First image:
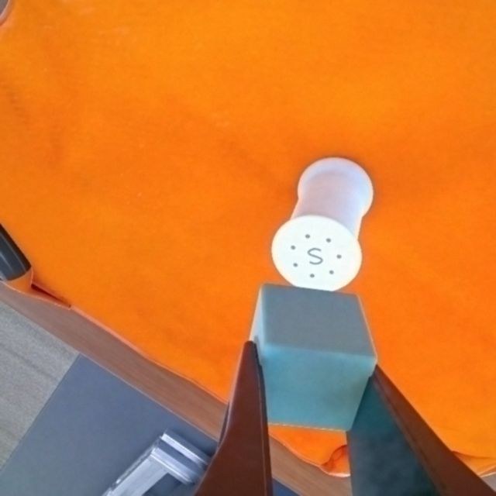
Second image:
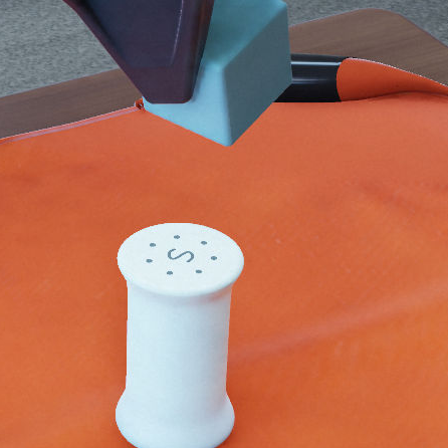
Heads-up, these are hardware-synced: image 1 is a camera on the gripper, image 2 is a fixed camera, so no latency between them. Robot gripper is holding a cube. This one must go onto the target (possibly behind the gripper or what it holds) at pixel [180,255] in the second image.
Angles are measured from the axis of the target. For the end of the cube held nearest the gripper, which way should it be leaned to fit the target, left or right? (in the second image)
right

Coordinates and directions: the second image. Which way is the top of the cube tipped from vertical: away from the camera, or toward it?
toward

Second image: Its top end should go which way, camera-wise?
Away from the camera.

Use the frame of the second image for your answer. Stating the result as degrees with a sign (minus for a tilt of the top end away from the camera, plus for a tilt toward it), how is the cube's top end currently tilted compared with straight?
+14°

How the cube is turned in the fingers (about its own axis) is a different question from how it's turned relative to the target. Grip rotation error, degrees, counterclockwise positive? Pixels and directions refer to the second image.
-2°

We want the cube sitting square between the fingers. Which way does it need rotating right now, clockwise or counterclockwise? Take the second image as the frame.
It needs rotating counterclockwise, by 2°.

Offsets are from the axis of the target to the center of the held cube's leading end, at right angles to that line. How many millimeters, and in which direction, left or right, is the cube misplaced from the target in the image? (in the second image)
6.9 mm, right

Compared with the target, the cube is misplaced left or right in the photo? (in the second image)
Right

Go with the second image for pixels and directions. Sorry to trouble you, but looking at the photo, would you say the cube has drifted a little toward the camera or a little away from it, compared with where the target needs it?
toward
